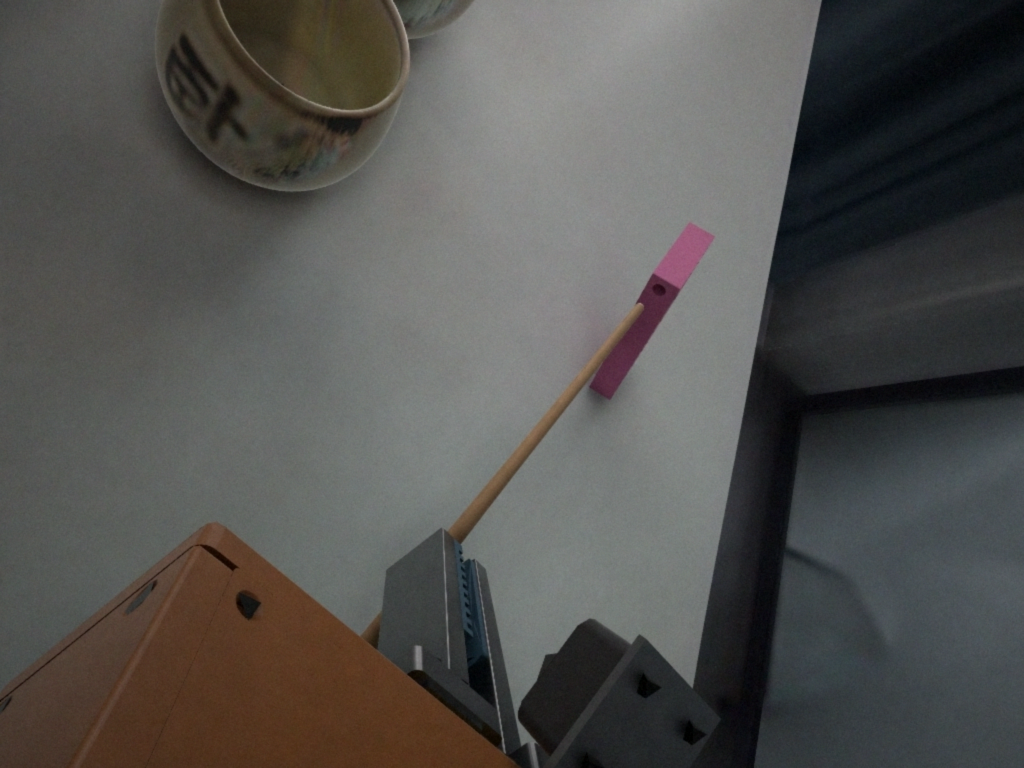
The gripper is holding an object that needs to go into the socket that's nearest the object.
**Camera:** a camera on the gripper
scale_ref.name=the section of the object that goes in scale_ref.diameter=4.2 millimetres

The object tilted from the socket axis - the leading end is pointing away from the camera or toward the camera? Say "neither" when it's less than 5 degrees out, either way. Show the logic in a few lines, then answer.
If it were straight, the object would be seen about 43° from end-on
It's seen about 55° from end-on
Its rear end leans 55 - 43 = 12° away from the camera, so its leading end points toward the camera
Answer: toward
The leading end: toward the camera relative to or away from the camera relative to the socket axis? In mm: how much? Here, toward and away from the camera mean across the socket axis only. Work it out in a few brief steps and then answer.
Leading end at x=641, y=305, socket at x=659, y=290
Gap along the axis ≈ 16.8 mm
Pushed straight in, it lands at x=657, y=282
Its miss has a component of 5.9 px toward the camera
Scale that way ≈ 1.84 px/mm
Offset = 5.9 / 1.84 = 3.2 mm
Answer: 3.2 mm toward
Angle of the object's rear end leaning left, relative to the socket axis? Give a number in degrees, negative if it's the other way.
3
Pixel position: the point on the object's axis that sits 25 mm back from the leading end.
x=607, y=346
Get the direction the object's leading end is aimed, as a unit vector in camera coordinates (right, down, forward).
[0.61, -0.70, 0.37]
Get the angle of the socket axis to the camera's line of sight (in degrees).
41
